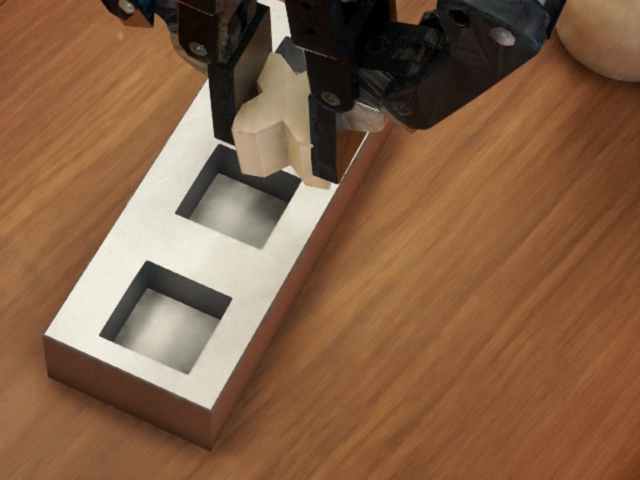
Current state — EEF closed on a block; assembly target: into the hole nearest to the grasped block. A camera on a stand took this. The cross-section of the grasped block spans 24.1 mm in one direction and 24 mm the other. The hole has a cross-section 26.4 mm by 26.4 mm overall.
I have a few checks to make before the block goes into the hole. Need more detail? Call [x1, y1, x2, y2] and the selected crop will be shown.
[130, 30, 470, 370]
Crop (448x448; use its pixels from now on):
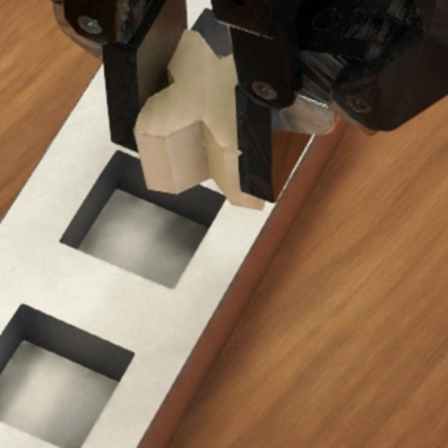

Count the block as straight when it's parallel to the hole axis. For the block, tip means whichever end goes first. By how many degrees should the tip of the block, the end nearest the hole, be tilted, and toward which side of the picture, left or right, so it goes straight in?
6° to the left

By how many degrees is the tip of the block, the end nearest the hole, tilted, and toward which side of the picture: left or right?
6° to the right
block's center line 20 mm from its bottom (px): [212, 101]
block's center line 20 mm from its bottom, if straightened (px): [224, 90]
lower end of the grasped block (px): [219, 149]

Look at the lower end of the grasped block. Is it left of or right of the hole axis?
right
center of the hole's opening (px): [143, 218]
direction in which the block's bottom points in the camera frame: [0.06, 0.42, 0.91]
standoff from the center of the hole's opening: 26.6 mm
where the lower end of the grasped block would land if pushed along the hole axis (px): [214, 221]
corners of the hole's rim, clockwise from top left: [116, 148], [228, 196], [172, 291], [58, 241]

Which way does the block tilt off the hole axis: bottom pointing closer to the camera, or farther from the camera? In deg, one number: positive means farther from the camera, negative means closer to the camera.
7

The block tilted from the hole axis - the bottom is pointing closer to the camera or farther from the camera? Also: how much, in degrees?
farther, 7°

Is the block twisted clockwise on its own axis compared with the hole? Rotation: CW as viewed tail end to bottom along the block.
no

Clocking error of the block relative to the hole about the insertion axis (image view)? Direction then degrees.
CCW 11 deg

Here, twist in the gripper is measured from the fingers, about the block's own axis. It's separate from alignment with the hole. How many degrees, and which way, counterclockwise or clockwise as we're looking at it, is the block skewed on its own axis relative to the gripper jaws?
11 degrees counterclockwise

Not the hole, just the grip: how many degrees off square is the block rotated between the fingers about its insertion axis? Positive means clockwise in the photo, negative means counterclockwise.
-11°
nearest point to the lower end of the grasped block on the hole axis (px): [145, 146]

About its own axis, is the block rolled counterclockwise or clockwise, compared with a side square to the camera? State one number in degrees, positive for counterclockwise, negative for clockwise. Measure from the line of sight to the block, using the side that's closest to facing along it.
-23
